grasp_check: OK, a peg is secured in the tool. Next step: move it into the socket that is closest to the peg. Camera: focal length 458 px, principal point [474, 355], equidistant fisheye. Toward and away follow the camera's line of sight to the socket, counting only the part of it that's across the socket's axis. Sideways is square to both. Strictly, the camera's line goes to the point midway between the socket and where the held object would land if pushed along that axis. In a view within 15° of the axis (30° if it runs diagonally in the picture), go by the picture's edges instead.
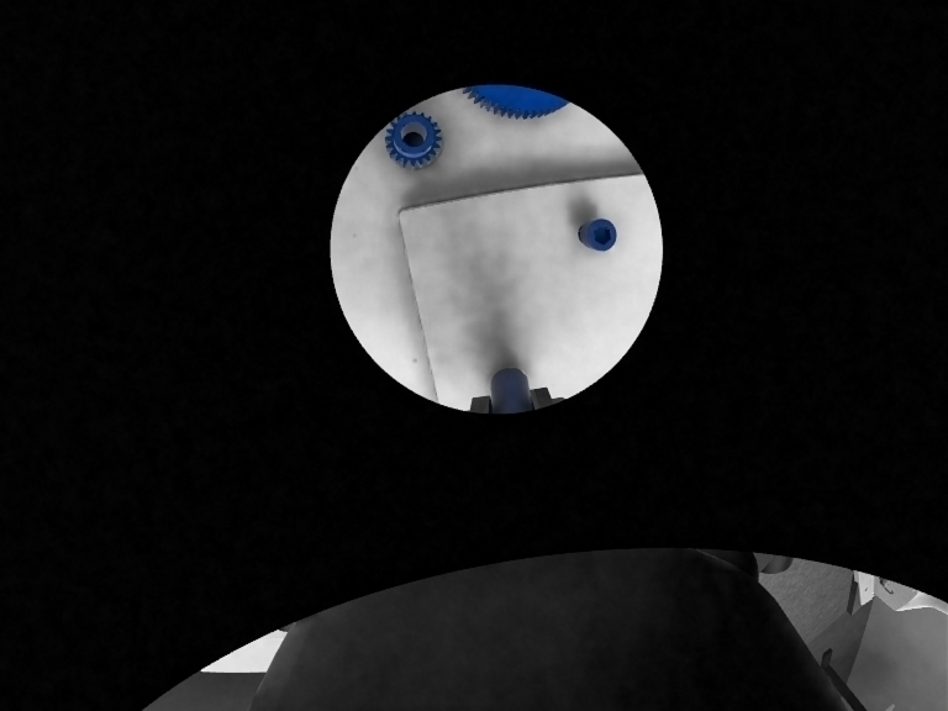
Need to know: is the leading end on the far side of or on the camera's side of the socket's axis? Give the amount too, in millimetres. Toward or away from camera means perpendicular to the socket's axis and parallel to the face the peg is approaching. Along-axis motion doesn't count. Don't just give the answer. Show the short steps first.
Leading end at [509, 384], socket at [509, 386]
Gap along the axis ≈ 2.7 mm
Pushed straight in, it lands at [508, 381]
Its miss has a component of 4.5 px towards the camera
Scale that way ≈ 2.11 px/mm
Offset = 4.5 / 2.11 = 2.1 mm
Final answer: Camera's side, 2.1 mm
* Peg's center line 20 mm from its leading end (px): [512, 410]
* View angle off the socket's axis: 25°
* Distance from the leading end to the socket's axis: 2.1 mm
